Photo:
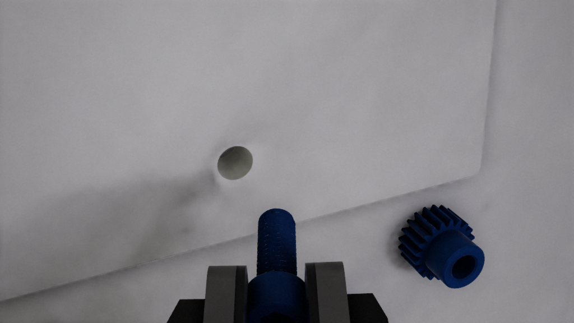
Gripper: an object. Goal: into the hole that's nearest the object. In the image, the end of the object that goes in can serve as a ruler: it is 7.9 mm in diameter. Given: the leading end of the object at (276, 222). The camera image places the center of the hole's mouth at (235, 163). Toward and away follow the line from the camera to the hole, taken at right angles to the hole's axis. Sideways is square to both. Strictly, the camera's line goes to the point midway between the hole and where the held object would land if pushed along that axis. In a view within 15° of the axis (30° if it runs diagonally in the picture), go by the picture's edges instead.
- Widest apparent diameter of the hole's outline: 37 px
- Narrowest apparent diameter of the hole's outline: 31 px
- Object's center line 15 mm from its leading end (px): (276, 273)
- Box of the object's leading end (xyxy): [258, 208, 295, 236]
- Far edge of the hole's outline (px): (244, 175)
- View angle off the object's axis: 42°
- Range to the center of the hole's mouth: 16.5 cm
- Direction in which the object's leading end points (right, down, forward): [-0.01, -0.60, 0.80]
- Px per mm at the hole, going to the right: 4.1
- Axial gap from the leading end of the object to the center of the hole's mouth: 27 mm
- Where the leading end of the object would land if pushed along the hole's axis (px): (236, 169)
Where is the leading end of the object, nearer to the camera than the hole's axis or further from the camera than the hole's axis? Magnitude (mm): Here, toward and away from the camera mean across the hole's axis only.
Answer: 2 mm further
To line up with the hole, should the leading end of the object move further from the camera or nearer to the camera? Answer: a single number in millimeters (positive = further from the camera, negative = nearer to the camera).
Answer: -2
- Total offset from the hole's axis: 2 mm
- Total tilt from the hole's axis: 24°
